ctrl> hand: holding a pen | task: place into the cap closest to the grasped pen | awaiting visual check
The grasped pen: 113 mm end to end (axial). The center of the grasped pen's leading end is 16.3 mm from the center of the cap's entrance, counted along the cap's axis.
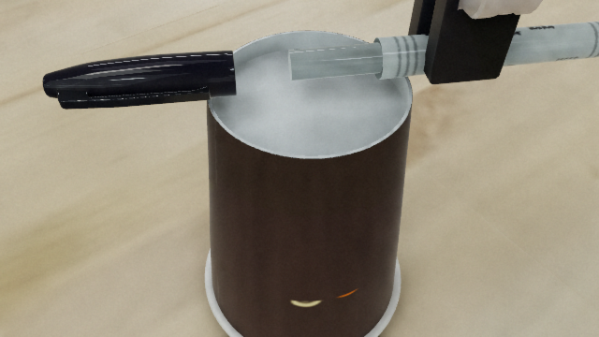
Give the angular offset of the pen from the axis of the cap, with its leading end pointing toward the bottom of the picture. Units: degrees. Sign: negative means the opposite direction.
+1

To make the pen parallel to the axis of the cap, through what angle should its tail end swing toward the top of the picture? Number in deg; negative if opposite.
-1

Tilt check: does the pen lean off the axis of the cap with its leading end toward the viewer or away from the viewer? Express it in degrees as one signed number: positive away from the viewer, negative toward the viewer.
+2

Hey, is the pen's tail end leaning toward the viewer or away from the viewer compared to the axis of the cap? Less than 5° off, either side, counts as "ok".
ok

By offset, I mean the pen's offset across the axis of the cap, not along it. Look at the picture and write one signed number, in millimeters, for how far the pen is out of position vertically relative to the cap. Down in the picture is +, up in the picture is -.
-1 mm

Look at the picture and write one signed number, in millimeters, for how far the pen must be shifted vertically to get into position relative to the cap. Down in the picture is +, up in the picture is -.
+1 mm

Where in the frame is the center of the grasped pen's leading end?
[289, 65]

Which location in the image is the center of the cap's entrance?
[235, 73]

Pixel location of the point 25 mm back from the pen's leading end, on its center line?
[372, 58]

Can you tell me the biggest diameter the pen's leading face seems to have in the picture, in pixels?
31

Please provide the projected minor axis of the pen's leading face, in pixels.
3

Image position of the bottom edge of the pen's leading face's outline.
[291, 80]

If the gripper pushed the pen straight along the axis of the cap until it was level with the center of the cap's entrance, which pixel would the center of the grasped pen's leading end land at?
[234, 69]

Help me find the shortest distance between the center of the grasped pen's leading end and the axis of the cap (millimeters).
5
